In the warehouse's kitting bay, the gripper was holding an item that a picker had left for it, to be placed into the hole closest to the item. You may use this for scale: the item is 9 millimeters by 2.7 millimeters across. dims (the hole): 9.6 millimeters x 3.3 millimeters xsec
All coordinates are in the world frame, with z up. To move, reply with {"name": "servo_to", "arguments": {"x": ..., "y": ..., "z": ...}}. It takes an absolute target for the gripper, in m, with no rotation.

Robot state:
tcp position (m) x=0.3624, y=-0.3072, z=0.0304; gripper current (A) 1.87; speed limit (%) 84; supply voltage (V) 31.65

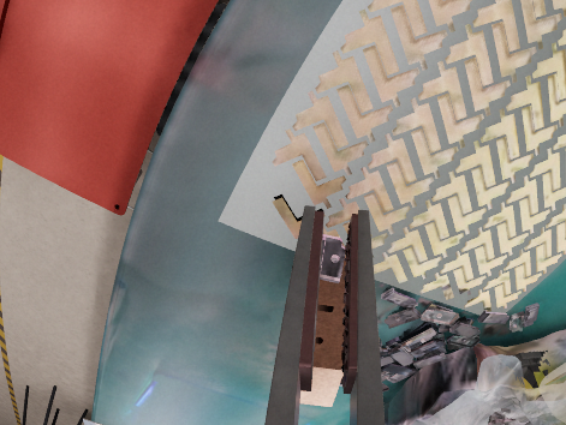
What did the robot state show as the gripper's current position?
x=0.3624, y=-0.3072, z=0.0304
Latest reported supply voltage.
31.65 V
